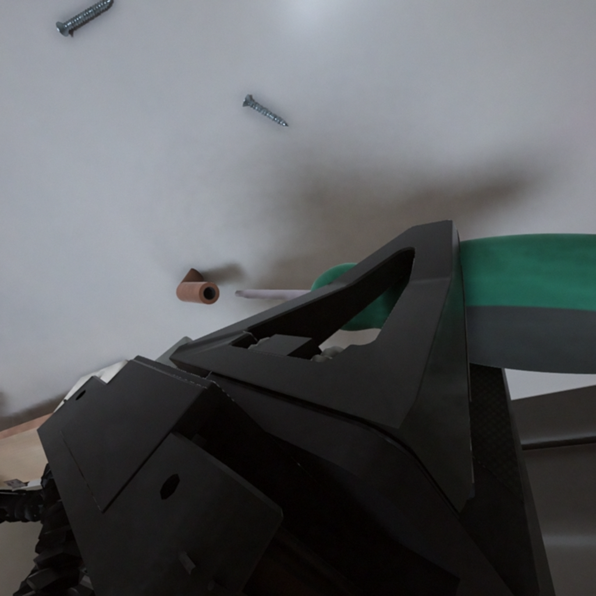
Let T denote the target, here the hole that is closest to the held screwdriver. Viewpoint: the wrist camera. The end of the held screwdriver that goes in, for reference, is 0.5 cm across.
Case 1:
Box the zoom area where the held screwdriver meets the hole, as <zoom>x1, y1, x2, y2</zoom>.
<zoom>180, 240, 280, 340</zoom>
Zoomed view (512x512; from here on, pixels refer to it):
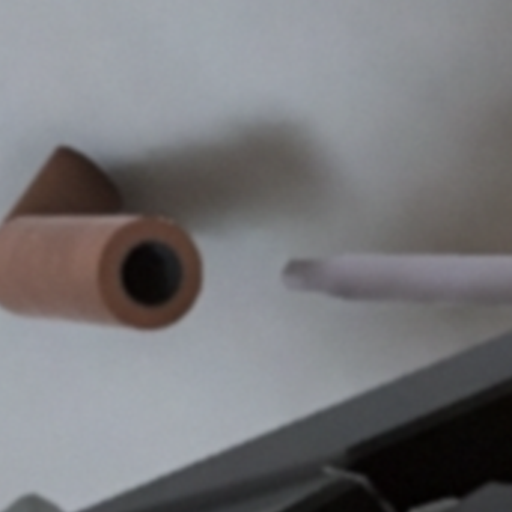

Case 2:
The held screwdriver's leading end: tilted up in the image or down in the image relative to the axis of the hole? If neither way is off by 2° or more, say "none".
none

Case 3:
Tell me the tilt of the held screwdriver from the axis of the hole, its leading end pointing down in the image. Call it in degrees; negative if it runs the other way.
1

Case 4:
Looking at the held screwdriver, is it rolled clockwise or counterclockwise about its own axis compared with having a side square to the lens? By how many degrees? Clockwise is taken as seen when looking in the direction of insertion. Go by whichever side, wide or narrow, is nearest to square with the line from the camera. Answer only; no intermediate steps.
clockwise, 3°

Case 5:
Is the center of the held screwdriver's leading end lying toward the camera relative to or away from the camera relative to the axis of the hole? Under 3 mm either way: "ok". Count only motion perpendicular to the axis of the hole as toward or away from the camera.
away

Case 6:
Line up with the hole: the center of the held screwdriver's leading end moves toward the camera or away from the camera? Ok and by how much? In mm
toward, 4 mm
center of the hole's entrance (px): (151,274)
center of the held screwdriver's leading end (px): (284,275)
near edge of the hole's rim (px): (120,272)
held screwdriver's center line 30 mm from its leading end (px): (429,278)
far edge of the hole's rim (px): (181,275)
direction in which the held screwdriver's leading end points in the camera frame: [-0.63, -0.02, 0.78]
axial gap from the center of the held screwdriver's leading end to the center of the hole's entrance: 27 mm
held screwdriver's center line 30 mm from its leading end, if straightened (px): (427,283)
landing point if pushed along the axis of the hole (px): (179,270)
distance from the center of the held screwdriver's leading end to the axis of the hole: 4 mm
